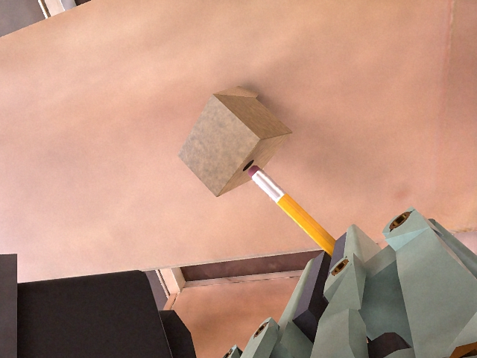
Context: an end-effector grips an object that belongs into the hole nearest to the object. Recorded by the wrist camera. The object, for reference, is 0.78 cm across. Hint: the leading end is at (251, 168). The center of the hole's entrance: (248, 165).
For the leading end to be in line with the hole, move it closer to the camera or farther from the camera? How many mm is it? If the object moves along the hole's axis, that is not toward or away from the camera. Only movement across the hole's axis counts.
Can't tell exactly from this view: somewhere between 5.0 mm closer and 5.0 mm farther. A closer look or another angle would help.
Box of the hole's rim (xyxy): [242, 159, 253, 171]
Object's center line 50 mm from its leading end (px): (323, 238)
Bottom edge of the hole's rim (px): (242, 171)
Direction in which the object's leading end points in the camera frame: [-0.69, -0.69, 0.21]
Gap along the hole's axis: 2.5 mm
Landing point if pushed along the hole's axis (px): (247, 165)
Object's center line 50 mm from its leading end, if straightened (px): (322, 239)
